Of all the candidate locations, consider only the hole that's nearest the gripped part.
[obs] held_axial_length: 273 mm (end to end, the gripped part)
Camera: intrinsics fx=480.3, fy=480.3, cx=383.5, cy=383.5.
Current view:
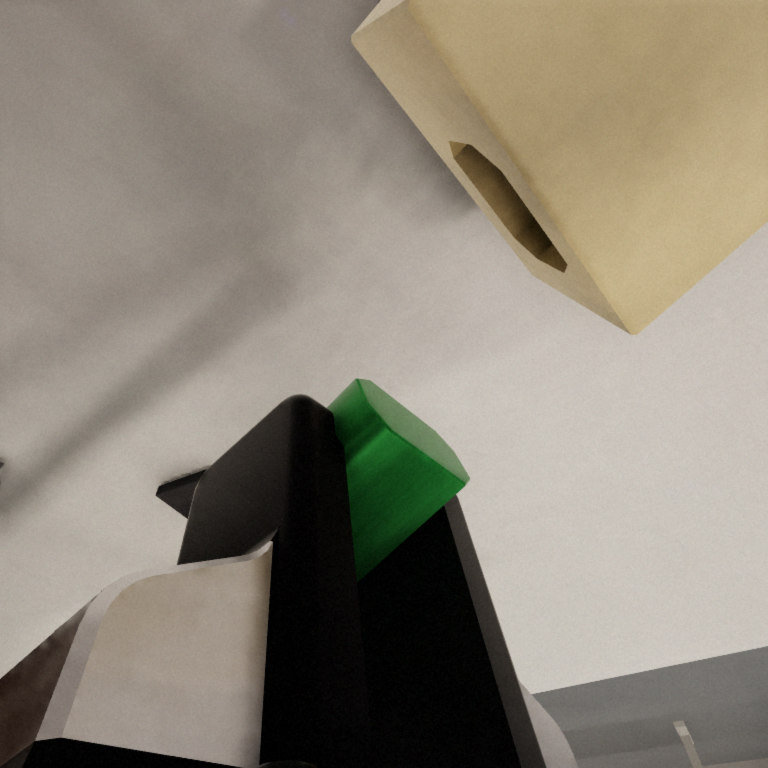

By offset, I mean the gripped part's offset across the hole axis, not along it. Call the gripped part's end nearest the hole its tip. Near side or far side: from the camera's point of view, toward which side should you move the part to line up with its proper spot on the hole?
Far side
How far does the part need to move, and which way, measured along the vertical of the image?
13 mm toward the top
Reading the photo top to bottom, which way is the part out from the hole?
Toward the bottom
